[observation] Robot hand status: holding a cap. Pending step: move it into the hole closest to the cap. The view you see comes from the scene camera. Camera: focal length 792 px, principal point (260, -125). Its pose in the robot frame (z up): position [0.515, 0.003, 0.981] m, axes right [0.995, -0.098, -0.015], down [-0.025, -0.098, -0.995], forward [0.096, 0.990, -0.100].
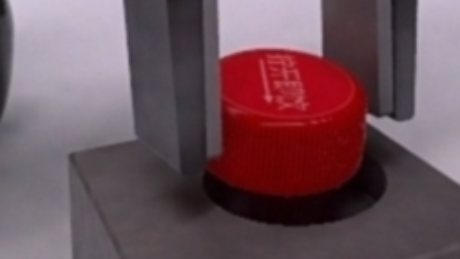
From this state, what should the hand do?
Swing the cap's top 5 deg left and 7 deg away from the camera, pivoting on its lower end. Shift the cap 3 mm right and 3 mm towards the camera. Then slide it straight in.

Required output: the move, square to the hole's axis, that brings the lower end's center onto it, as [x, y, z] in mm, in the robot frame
[2.5, -3.6, 0.0]

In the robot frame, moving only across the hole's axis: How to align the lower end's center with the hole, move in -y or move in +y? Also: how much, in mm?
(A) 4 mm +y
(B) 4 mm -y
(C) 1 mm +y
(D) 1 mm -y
B

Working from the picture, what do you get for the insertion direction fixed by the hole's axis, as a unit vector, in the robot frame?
[0.00, 0.00, -1.00]

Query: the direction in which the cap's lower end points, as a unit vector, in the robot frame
[-0.07, 0.13, -0.99]

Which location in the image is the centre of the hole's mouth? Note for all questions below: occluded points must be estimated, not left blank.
(294, 176)

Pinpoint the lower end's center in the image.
(277, 146)

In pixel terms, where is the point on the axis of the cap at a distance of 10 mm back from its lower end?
(281, 94)

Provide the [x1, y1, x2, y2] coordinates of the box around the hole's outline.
[203, 137, 386, 225]

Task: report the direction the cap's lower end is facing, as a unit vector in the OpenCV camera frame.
[-0.07, 0.97, 0.22]

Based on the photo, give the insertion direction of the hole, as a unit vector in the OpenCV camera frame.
[0.02, 0.99, 0.10]

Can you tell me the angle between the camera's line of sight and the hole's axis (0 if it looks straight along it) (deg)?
63

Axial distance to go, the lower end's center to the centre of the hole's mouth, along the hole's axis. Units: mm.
4 mm

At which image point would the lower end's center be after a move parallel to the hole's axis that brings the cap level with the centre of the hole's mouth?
(277, 167)
